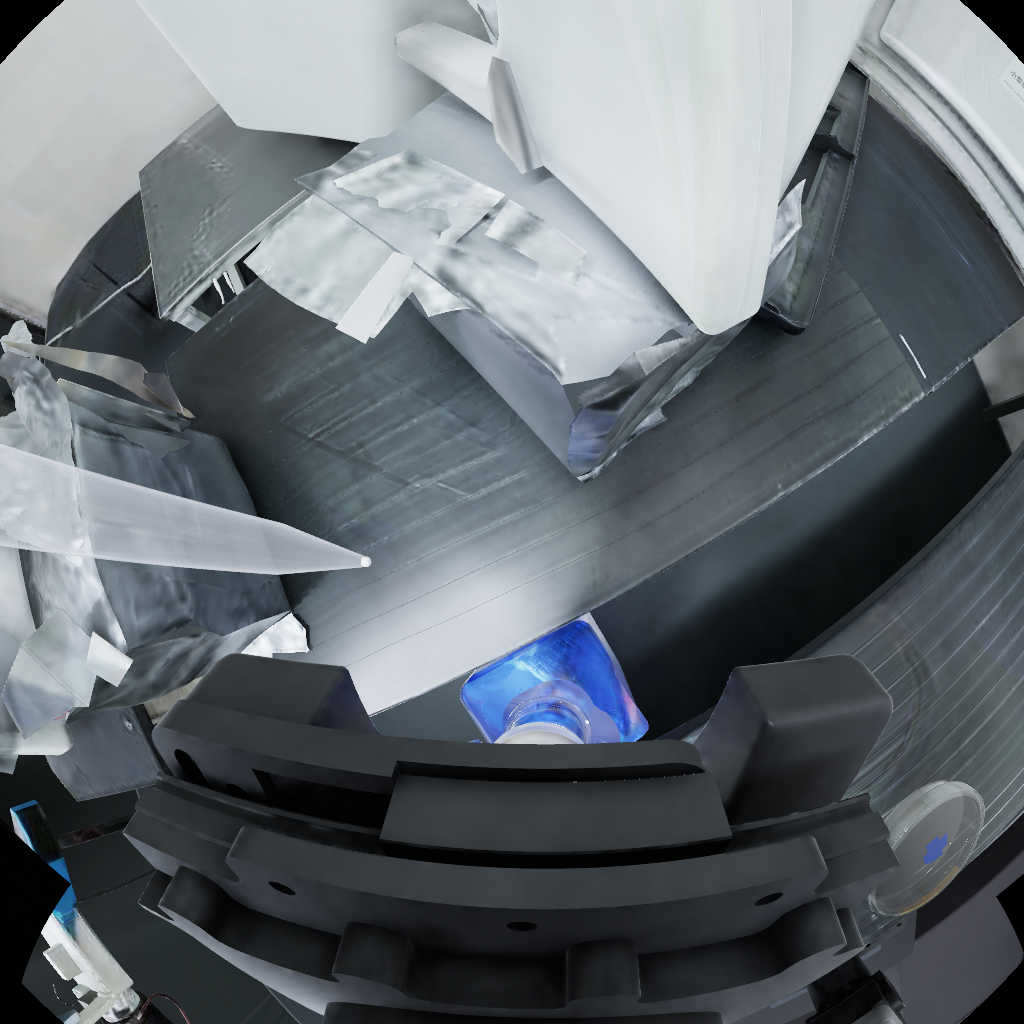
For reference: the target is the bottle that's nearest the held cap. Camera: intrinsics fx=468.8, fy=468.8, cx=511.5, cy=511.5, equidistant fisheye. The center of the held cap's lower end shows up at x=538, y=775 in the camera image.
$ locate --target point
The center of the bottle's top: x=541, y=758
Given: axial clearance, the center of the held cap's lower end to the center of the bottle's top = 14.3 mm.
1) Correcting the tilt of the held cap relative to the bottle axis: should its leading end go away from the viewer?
no

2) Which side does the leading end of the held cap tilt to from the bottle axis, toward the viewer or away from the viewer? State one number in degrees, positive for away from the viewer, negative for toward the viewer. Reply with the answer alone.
+17
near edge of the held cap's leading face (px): x=546, y=722
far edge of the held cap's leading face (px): x=530, y=825
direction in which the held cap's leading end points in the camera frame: [0.05, 0.36, 0.93]
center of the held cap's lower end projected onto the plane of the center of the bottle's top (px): x=541, y=759
